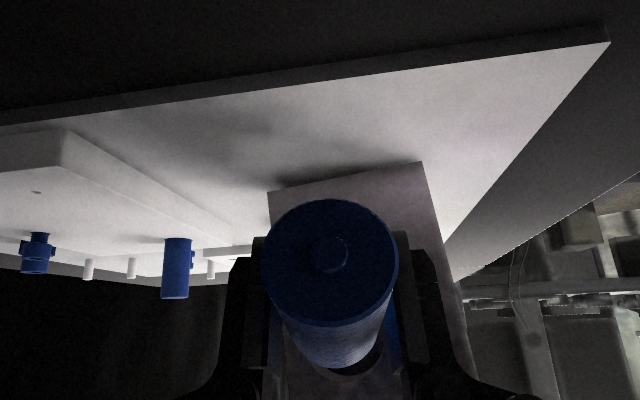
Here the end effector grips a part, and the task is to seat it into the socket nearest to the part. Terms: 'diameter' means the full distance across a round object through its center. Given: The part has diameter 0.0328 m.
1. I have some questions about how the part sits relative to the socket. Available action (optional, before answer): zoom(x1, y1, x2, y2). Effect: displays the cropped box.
zoom(180, 140, 440, 400)
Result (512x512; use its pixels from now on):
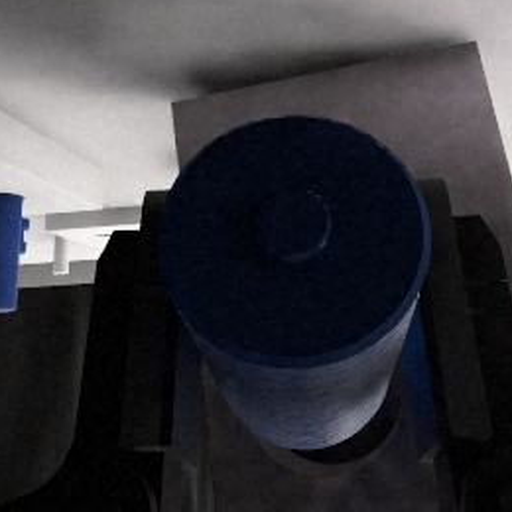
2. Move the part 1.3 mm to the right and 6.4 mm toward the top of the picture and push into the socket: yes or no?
No. That move goes the wrong way. Tilt the part's back end 6 deg to the left and 15 deg toward the bottom of the picture, pivoting on its leading end. Shift the part 1.3 mm to the right and 6.4 mm toward the bottom of the picture. Then guide it straight in.
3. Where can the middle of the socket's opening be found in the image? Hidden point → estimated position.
(320, 387)
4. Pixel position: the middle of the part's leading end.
(303, 355)
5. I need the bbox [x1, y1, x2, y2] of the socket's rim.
[241, 303, 403, 476]
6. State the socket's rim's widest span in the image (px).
174
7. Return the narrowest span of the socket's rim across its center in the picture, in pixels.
162
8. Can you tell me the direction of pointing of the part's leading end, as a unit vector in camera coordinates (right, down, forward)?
[0.05, 0.54, 0.84]
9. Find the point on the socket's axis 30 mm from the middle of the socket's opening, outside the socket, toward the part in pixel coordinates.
(300, 397)
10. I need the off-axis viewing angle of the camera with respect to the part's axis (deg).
14
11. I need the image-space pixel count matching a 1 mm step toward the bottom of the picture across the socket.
5.2
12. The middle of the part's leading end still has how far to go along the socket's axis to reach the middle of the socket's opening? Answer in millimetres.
Hard to tell when looking along the axis: probably 10 to 27 mm. A side view would help.
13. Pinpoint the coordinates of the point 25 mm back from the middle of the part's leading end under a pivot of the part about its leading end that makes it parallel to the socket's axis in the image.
(282, 358)
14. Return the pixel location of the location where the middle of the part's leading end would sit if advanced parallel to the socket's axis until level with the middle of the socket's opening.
(313, 355)
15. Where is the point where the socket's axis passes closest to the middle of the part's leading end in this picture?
(311, 391)
